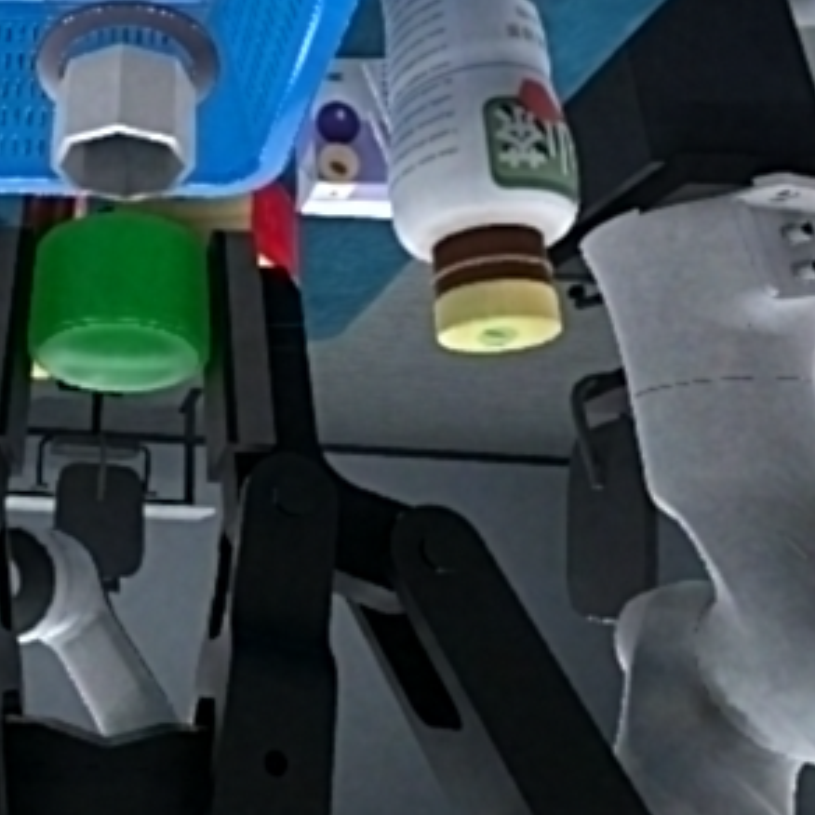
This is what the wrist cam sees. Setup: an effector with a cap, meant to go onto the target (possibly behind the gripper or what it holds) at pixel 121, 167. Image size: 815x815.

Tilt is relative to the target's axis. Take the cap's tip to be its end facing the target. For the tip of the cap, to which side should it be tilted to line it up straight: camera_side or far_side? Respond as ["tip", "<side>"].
["tip", "camera_side"]
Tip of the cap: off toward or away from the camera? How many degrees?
Away, 9.1°
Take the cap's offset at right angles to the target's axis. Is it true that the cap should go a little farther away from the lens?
No
